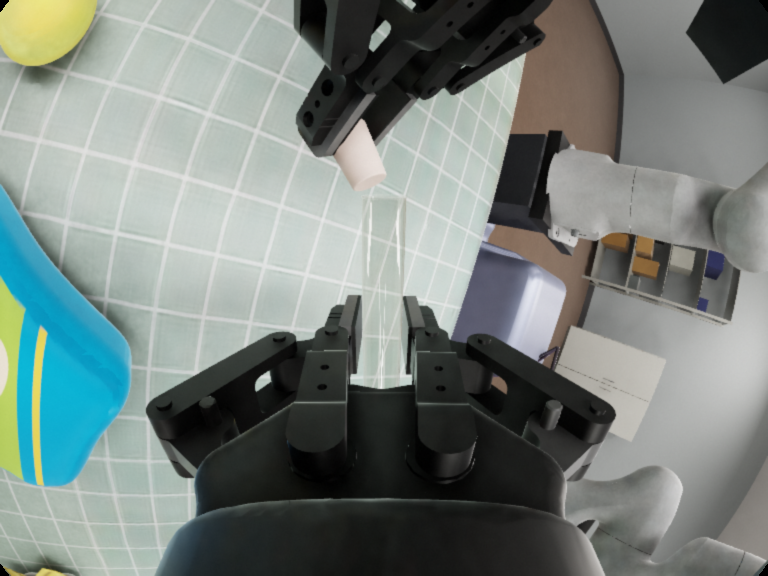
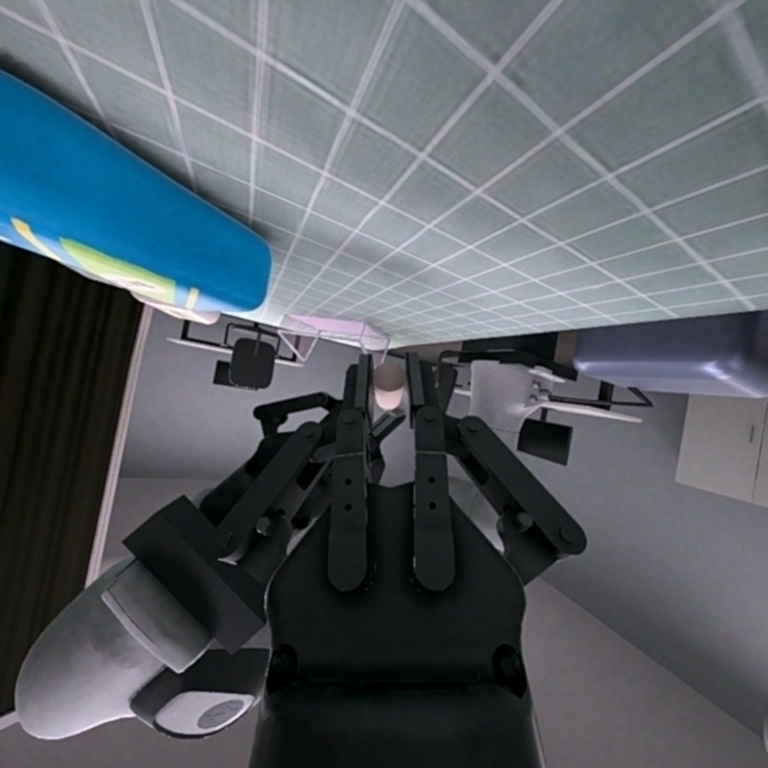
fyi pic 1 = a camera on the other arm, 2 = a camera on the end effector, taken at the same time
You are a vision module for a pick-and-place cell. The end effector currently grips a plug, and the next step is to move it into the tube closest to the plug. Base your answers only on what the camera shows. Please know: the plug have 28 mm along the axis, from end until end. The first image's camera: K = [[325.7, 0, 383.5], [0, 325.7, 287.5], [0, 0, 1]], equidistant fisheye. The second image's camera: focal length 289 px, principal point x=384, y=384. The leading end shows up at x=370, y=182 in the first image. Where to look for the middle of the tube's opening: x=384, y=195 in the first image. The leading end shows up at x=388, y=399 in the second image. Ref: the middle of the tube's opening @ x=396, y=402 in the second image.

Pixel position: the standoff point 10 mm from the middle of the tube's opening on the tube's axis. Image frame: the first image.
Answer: x=384, y=172
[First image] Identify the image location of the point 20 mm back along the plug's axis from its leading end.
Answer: x=351, y=144
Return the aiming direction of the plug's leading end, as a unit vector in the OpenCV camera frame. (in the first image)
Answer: [0.42, 0.91, 0.02]
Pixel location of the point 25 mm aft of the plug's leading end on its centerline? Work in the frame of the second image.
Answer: x=389, y=378
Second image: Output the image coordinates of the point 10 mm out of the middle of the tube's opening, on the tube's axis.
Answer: x=399, y=403
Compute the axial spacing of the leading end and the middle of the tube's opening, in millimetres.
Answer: 5 mm
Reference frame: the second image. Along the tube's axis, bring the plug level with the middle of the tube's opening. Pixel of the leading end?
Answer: x=387, y=398
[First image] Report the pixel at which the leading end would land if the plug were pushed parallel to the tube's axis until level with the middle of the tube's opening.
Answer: x=370, y=195
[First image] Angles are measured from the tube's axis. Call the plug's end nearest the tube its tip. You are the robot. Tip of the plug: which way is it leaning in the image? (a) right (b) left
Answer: a
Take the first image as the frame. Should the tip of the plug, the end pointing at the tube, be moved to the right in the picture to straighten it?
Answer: No
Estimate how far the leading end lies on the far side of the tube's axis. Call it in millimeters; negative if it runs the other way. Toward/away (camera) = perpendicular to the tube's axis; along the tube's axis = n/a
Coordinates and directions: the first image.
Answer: -3
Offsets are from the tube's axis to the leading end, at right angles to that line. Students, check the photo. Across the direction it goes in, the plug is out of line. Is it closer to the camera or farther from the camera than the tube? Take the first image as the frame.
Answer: Closer
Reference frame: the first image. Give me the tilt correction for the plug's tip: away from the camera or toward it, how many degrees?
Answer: Away from the camera, 19°
